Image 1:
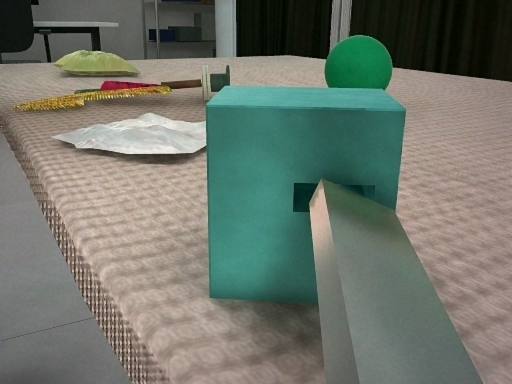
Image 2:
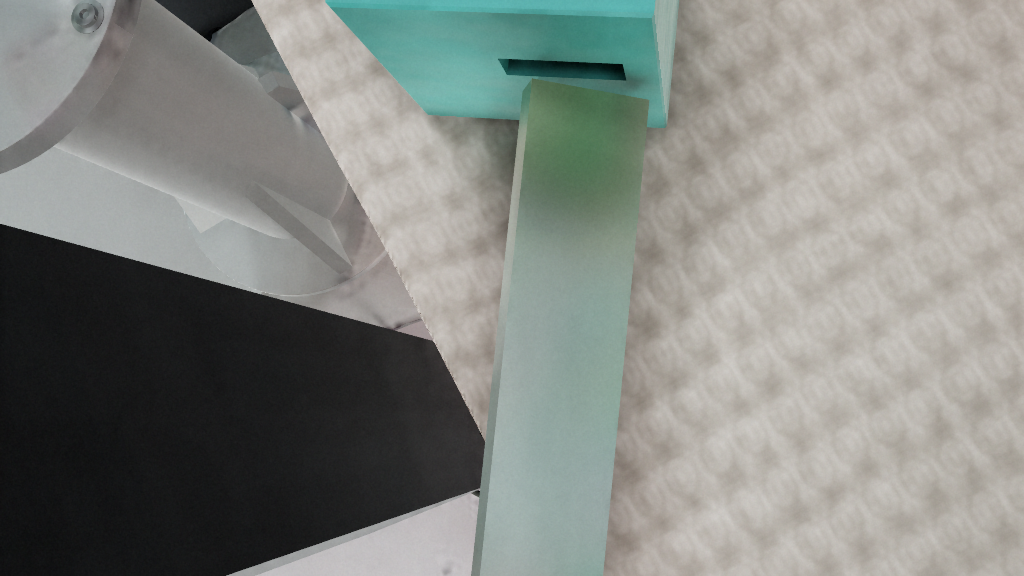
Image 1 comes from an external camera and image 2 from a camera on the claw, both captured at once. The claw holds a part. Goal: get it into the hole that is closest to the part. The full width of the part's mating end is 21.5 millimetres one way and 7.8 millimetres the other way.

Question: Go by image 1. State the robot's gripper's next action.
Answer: Turn the part 22.7° counterclockwise, as seen from its rear end. Shift the part 4.2 mm left and 1.8 mm to the near side. Then guide it straight in.
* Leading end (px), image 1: [351, 206]
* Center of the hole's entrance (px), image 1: [333, 198]
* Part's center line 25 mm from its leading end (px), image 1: [363, 245]
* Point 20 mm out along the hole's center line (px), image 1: [339, 226]
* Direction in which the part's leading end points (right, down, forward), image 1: [0.07, -0.32, 0.94]
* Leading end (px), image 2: [585, 94]
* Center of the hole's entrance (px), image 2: [562, 69]
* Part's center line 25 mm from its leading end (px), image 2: [571, 232]
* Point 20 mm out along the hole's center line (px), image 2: [550, 178]
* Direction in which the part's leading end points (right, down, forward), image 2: [0.11, -0.99, 0.10]
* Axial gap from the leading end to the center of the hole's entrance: 4.2 mm
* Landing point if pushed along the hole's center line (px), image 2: [588, 71]
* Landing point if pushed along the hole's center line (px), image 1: [349, 201]
